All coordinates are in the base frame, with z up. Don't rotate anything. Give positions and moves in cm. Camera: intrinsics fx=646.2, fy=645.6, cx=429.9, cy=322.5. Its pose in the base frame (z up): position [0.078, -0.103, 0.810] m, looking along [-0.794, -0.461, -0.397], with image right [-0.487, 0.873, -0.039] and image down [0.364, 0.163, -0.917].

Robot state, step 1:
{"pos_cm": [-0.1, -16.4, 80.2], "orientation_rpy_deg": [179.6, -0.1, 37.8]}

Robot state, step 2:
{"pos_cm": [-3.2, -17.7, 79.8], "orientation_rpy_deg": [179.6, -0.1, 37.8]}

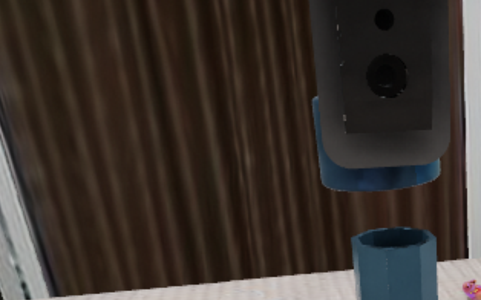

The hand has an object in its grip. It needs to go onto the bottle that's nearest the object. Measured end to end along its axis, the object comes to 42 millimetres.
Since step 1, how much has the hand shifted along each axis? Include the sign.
[-3.1, -1.3, -0.4]
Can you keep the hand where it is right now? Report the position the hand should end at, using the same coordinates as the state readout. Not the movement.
[-3.2, -17.7, 79.8]
